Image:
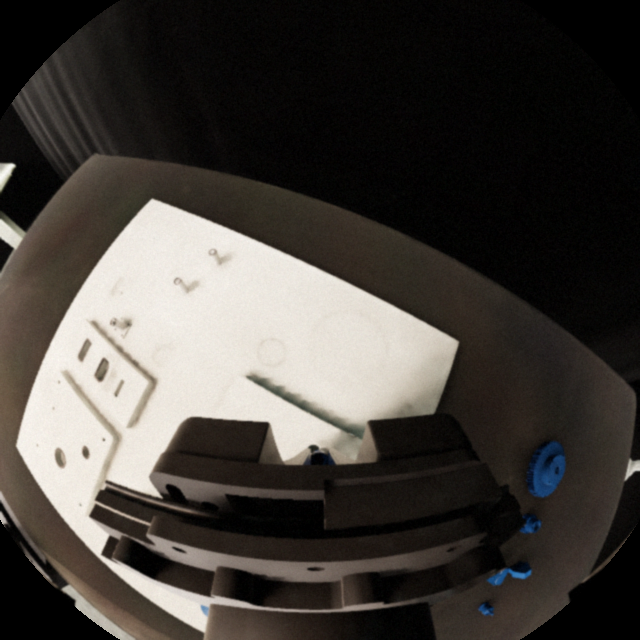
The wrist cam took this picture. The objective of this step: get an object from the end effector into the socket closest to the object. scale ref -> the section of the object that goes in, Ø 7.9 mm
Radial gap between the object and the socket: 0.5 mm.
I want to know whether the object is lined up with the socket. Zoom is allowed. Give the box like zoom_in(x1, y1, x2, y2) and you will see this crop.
zoom_in(270, 400, 370, 500)
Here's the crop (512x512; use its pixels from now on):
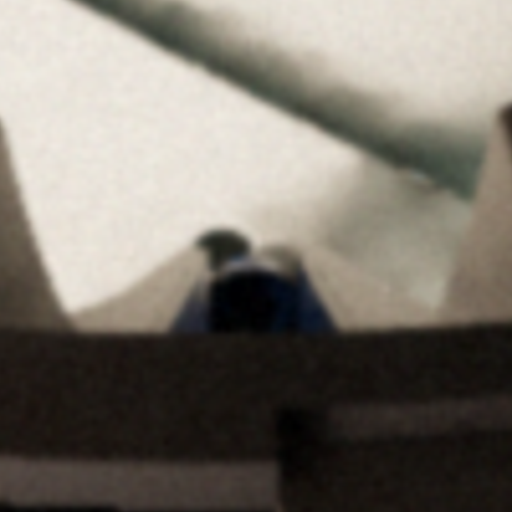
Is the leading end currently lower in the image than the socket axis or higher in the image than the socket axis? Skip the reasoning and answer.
Lower
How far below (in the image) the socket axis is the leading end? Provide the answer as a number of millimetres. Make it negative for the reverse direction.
3.1
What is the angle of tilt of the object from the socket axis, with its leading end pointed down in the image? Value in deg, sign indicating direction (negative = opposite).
1
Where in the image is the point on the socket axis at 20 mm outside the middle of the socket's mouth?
(226, 284)
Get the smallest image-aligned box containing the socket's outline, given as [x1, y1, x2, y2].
[190, 228, 255, 290]
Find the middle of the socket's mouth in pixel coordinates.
(222, 259)
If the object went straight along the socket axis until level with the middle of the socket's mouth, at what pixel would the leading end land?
(246, 281)
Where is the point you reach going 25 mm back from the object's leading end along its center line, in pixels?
(253, 313)
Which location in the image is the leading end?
(246, 281)
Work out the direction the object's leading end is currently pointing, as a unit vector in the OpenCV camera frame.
[-0.04, 0.35, 0.94]
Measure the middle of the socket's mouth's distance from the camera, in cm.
18.8 cm
